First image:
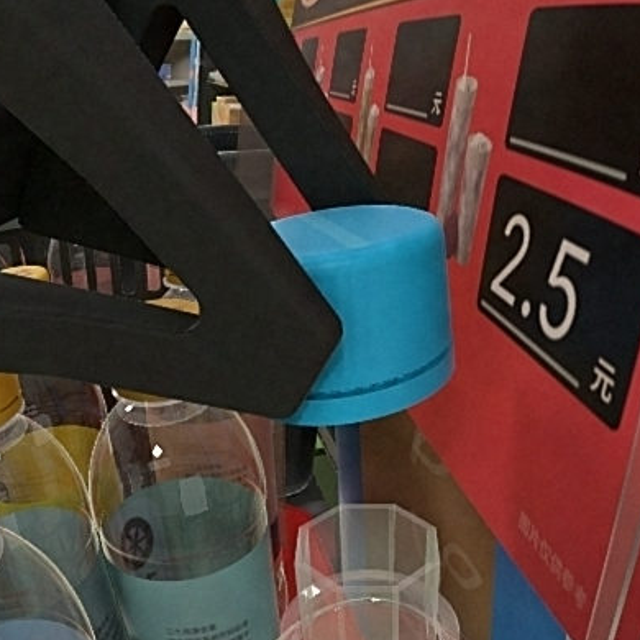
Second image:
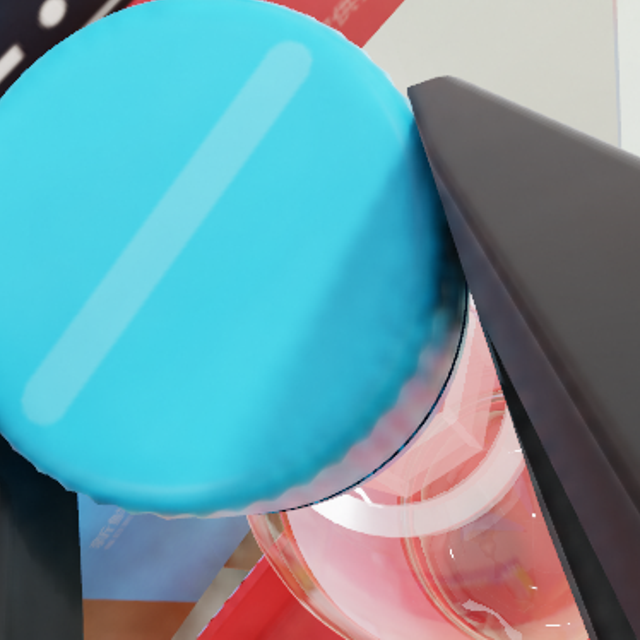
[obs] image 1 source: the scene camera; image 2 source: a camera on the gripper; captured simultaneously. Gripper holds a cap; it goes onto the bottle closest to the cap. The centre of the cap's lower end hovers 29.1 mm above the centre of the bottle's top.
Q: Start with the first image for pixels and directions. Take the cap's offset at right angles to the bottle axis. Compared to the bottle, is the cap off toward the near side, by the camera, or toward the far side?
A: Toward the far side, 1.4 mm.
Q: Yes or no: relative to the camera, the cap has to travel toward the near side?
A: Yes
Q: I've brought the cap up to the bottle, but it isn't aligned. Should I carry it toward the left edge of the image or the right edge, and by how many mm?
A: The right edge, 2.7 mm
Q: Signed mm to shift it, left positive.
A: -2.7 mm
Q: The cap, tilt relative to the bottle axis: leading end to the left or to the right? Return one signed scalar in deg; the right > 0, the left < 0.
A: 9
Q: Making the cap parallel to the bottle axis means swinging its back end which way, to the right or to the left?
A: Right
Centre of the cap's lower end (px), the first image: (349, 372)
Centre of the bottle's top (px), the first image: (367, 544)
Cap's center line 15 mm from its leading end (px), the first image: (334, 268)
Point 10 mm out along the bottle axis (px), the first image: (367, 492)
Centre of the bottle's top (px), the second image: (349, 343)
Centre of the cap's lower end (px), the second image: (256, 289)
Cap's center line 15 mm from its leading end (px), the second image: (198, 247)
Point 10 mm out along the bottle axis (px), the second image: (322, 316)
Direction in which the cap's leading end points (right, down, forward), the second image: [0.27, 0.33, 0.90]
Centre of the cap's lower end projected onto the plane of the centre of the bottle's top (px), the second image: (352, 374)
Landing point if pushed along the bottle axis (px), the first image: (350, 539)
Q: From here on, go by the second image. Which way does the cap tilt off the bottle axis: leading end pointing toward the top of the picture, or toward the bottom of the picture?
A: Up
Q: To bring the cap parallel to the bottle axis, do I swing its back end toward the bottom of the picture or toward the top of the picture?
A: Up
